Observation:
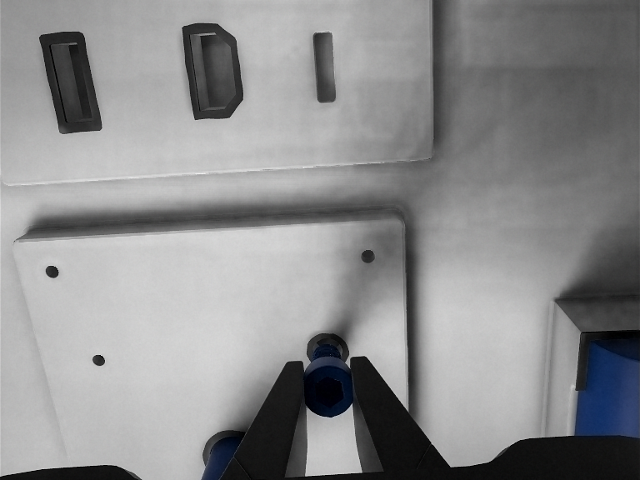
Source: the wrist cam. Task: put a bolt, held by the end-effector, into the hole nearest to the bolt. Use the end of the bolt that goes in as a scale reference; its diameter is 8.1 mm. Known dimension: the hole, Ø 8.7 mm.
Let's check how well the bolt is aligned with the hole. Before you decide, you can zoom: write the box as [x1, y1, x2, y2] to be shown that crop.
[240, 310, 400, 470]
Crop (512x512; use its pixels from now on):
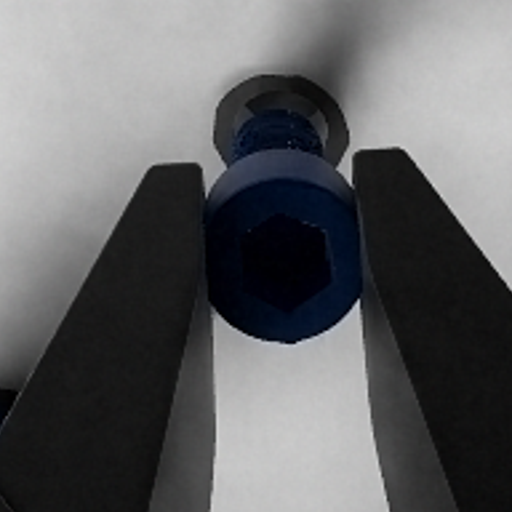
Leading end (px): (277, 151)
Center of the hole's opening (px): (280, 133)
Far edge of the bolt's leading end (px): (274, 196)
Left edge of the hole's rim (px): (231, 129)
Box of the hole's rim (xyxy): [232, 90, 327, 174]
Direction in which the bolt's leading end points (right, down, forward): [0.00, -0.08, 1.00]
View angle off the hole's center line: 30°
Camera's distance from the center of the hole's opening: 16.3 cm
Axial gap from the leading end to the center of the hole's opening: 3.1 mm
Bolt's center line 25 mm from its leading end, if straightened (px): (266, 323)
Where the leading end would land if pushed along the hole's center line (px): (278, 133)

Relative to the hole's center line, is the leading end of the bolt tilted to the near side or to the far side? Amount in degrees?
Far side, 15°

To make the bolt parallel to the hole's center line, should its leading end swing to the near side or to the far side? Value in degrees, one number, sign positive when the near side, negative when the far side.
+15

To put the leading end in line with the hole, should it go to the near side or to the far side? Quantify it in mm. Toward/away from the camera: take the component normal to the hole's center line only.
Near side, 0.1 mm
